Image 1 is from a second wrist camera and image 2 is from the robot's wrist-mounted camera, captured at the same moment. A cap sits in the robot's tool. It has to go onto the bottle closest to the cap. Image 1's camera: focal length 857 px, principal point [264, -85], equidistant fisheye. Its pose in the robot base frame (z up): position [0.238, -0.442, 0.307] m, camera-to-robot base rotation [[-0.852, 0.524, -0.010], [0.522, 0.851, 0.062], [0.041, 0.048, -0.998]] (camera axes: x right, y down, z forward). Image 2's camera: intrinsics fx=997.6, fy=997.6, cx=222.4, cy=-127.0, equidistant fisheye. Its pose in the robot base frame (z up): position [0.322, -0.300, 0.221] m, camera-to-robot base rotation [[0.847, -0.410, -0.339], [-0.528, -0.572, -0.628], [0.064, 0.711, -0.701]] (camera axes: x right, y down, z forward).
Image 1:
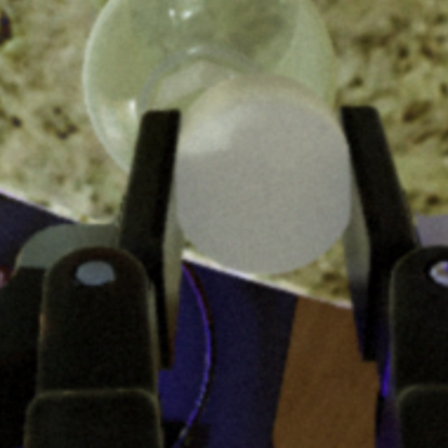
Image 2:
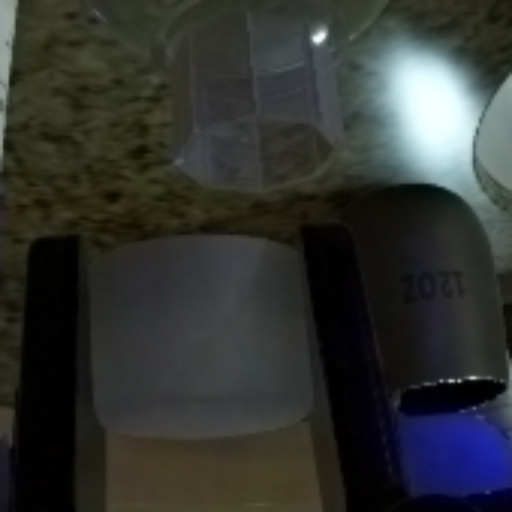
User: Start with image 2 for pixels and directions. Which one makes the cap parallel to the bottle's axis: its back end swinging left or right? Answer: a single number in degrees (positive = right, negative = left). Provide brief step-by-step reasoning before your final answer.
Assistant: Leading end at [196, 274]
10 mm back along its center line: [200, 349]
If it were straight, that would be at [200, 348]
The difference has a component of 0.5 px left
At about 8.28 px/mm, that's 0.5 / 8.28 = 0.1 mm
Its back end leans asin(0.1 / 10) = 1° that way, so its leading end points right
Final answer: 1
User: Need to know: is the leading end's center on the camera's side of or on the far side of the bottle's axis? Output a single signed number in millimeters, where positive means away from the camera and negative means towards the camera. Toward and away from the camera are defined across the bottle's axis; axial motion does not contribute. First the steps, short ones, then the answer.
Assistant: Image 2: leading end at [196, 274], bottle at [260, 156]
Image 1: leading end at [259, 155], bottle at [205, 139]
Let g be the gap along the axis, d the offset away from image 2's camera, and s the offset to the right in image 2
s ≈ -9.3 mm
In image 2 it looks 14.3 mm out along the axis: 0.88 g + 0.47 d + 0.02 s = 14.3
In image 1 it looks 1.8 mm out along the axis: 0.31 g - 0.94 d + 0.12 s = 1.8
Solving: g = 15.4 mm, d = 2.0 mm
Final answer: 2.0
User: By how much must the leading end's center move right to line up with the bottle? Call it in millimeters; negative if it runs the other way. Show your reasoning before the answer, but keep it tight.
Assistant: Leading end at [196, 274], bottle at [260, 156]
Gap along the axis ≈ 15.4 mm
Pushed straight on, it lands at [190, 168]
Its miss has a component of 70.4 px left
Scale that way ≈ 7.57 px/mm
Offset = 70.4 / 7.57 = 9.3 mm
Final answer: 9.3
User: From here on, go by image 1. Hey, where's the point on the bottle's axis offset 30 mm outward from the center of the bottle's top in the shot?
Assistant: [200, 200]
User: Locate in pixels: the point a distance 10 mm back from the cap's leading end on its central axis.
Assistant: [262, 174]
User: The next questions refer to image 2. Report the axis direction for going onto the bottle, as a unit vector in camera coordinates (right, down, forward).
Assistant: [-0.06, -0.71, 0.70]
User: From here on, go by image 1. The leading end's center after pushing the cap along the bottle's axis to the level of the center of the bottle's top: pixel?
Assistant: [256, 128]
